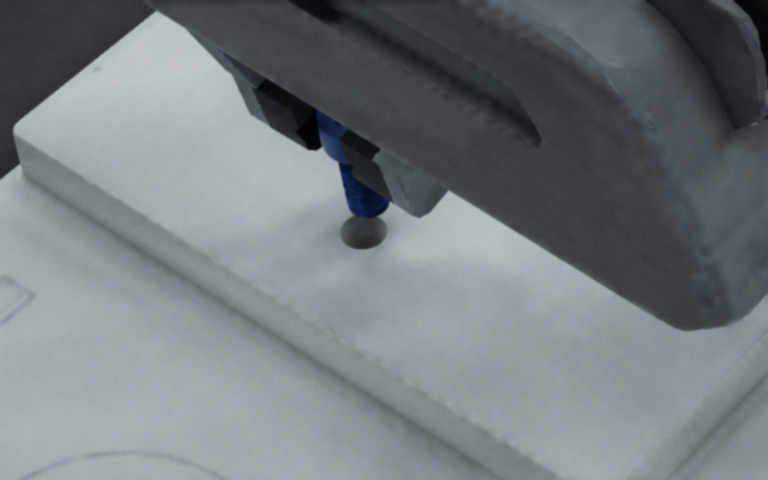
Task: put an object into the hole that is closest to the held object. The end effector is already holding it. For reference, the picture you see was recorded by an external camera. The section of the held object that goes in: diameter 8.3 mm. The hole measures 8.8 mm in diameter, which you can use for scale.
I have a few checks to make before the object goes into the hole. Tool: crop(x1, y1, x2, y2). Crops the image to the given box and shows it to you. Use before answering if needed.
crop(310, 140, 430, 260)
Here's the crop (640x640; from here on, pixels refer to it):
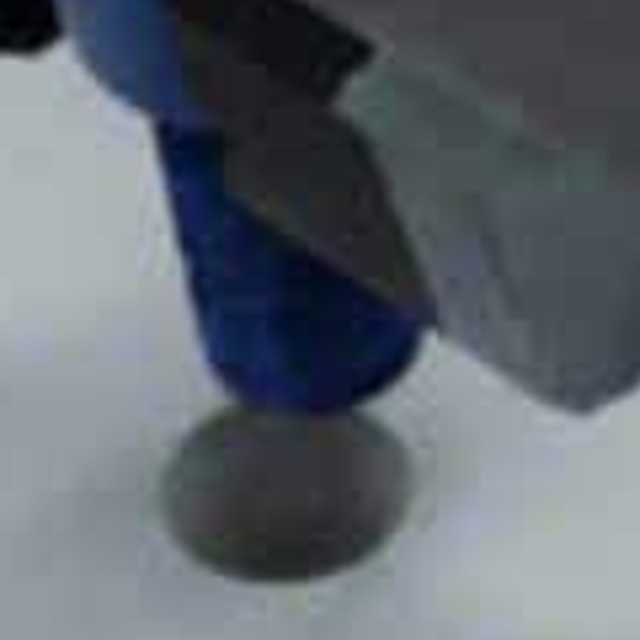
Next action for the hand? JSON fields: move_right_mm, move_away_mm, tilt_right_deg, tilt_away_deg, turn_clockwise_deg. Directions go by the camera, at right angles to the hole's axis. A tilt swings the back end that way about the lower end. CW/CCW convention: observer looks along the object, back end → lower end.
{"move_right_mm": -1.7, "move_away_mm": -1.4, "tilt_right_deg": 3, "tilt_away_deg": 7, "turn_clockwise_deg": 0}
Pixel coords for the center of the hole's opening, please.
(285, 486)
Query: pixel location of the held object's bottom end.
(315, 332)
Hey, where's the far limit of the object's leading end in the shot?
(304, 238)
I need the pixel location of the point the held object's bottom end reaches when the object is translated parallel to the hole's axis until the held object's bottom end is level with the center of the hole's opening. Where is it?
(329, 453)
